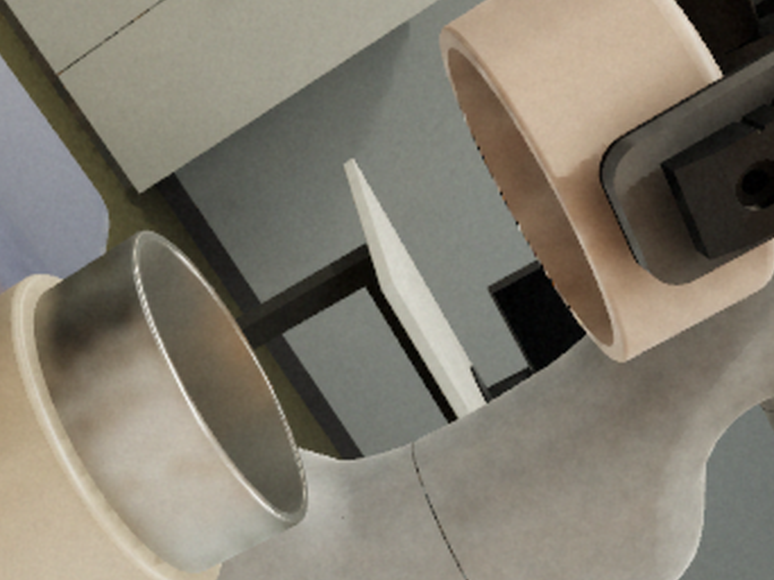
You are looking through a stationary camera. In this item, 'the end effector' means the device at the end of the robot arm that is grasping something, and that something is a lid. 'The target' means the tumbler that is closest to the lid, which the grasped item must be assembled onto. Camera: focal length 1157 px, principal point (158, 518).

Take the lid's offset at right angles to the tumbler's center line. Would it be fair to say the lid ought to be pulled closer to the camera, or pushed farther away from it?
pulled
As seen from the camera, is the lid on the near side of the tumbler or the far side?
far
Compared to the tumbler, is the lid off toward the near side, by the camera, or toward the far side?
Toward the far side, 19.7 mm.
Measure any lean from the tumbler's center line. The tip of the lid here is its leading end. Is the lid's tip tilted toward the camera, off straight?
Yes.
